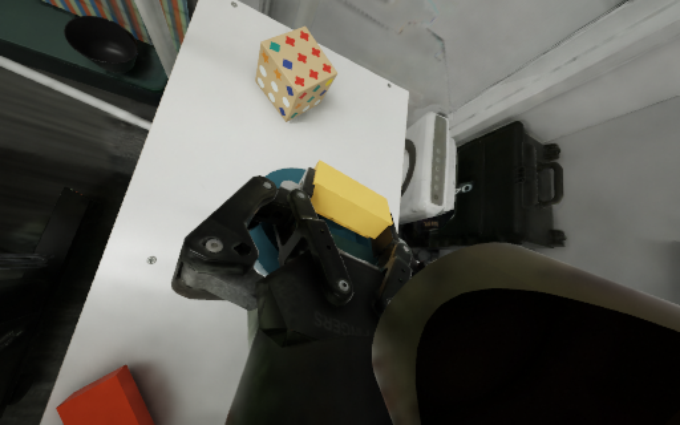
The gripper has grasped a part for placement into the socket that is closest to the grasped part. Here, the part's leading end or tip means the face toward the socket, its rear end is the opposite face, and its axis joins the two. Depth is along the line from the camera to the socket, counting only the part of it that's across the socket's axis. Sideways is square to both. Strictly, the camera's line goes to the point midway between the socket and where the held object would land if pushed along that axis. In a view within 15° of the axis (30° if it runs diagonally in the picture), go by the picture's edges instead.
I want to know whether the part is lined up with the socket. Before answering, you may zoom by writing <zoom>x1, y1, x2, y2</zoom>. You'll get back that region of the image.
<zoom>280, 150, 420, 290</zoom>
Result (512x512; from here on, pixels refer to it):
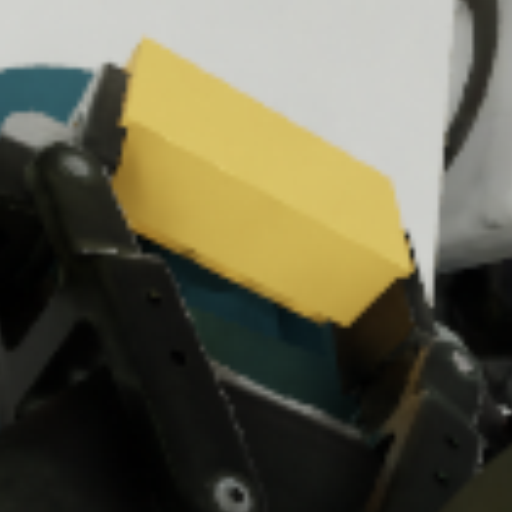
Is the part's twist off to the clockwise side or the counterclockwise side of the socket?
clockwise
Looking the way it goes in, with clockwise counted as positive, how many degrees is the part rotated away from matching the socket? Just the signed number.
+6
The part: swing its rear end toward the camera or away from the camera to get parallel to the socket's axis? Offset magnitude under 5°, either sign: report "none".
none
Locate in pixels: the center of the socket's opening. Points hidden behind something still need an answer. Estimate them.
(194, 254)
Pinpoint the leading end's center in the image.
(212, 230)
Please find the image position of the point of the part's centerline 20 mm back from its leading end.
(265, 165)
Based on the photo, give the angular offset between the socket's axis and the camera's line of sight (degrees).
56°
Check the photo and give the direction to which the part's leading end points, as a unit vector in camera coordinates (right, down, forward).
[-0.53, 0.65, 0.54]
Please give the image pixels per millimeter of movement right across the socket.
4.6
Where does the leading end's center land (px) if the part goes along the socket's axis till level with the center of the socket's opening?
(196, 250)
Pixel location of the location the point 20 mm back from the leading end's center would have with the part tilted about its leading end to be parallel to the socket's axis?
(264, 164)
